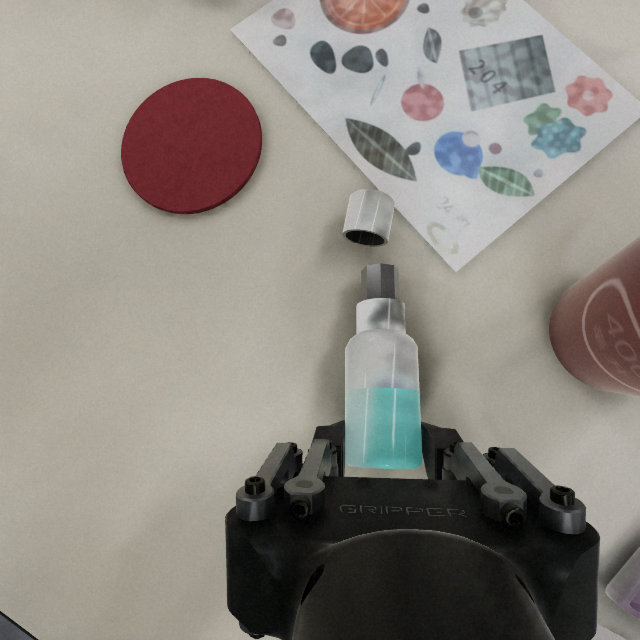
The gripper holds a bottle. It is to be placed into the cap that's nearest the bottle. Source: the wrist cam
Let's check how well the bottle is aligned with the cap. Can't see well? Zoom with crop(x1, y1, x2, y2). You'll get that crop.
crop(230, 190, 450, 410)
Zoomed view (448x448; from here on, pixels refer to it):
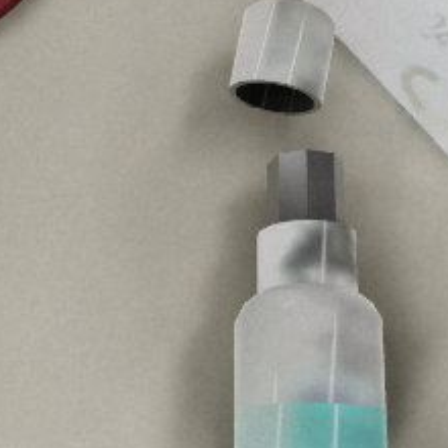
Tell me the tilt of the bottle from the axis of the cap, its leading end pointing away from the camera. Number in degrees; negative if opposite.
+7
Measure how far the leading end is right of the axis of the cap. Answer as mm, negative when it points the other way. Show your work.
Leading end at x=304, y=164, cap at x=274, y=98
Gap along the axis ≈ 15.5 mm
Pushed straight in, it lands at x=315, y=108
Its miss has a component of 41.7 px right
Scale that way ≈ 3.78 px/mm
Offset = 41.7 / 3.78 = 11.0 mm
So: +11.0
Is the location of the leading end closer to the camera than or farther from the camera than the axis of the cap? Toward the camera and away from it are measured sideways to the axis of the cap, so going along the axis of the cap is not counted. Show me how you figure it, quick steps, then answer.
Leading end at x=304, y=164, cap at x=274, y=98
Gap along the axis ≈ 15.5 mm
Pushed straight in, it lands at x=315, y=108
Its miss has a component of 3.3 px farther from the camera
Scale that way ≈ 1.28 px/mm
Offset = 3.3 / 1.28 = 2.6 mm
So: farther
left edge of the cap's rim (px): x=234, y=91
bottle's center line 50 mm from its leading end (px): x=308, y=351
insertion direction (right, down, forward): [0.20, -0.97, 0.13]
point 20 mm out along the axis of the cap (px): x=260, y=170
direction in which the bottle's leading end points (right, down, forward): [0.02, -0.96, 0.27]
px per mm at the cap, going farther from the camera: 1.3
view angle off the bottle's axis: 68 degrees
